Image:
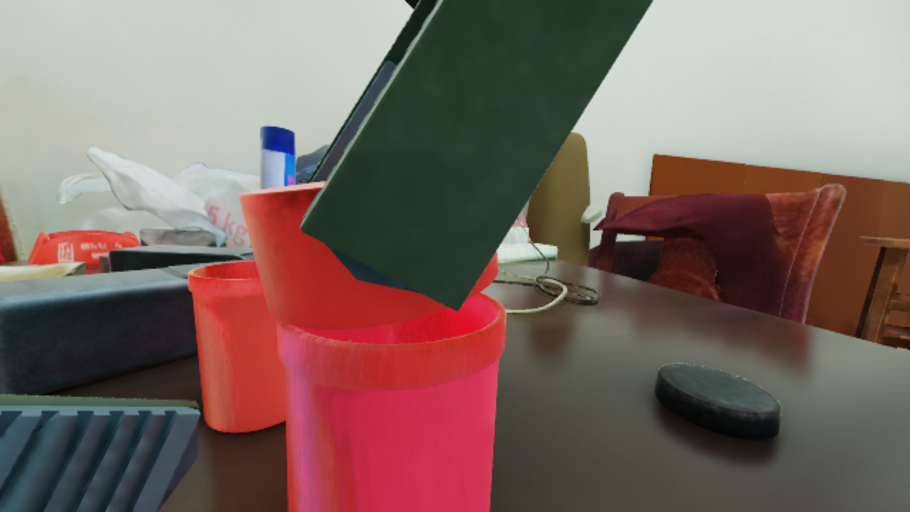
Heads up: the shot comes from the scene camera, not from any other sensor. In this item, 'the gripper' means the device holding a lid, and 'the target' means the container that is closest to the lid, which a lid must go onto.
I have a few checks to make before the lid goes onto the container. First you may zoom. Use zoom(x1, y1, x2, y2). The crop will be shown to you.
zoom(160, 82, 590, 512)
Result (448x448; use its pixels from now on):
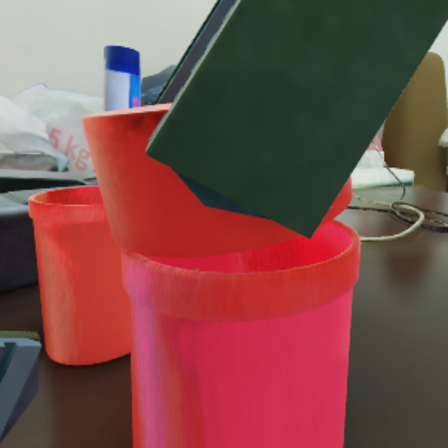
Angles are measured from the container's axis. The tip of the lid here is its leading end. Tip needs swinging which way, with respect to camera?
Toward the camera.
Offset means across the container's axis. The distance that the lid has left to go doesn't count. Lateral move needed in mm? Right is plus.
2.1 mm
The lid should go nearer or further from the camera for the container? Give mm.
Nearer, 5.5 mm.
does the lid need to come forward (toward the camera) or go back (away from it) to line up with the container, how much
forward, 5.5 mm
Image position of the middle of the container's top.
[248, 230]
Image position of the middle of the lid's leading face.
[239, 200]
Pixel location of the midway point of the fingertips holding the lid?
[201, 156]
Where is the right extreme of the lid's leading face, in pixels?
[347, 183]
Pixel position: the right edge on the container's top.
[355, 229]
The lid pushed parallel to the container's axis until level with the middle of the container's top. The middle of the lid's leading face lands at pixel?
[238, 223]
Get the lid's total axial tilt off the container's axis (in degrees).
12°
